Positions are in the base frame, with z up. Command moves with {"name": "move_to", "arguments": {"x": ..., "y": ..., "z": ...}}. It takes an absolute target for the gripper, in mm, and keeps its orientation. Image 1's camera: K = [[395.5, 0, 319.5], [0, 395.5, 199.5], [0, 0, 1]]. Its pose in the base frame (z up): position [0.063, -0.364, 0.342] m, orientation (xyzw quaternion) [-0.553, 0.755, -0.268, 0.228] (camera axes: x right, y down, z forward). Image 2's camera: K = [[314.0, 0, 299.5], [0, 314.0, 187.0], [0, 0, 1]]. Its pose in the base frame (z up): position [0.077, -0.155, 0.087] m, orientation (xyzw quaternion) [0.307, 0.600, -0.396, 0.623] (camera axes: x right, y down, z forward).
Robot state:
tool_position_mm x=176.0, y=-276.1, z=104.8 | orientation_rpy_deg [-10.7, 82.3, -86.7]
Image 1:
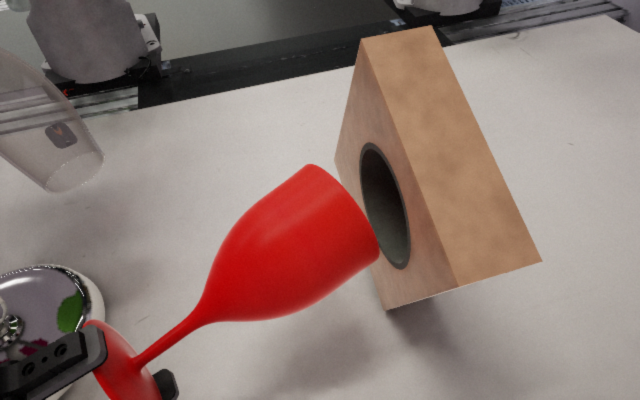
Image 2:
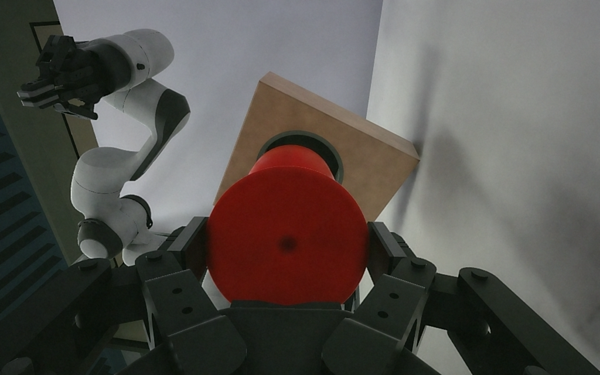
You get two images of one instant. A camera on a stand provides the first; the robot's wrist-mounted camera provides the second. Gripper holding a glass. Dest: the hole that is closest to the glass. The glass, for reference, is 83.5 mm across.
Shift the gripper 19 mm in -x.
{"name": "move_to", "arguments": {"x": 157.0, "y": -276.1, "z": 104.8}}

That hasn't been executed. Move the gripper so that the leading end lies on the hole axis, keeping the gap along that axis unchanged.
{"name": "move_to", "arguments": {"x": 175.3, "y": -276.1, "z": 101.1}}
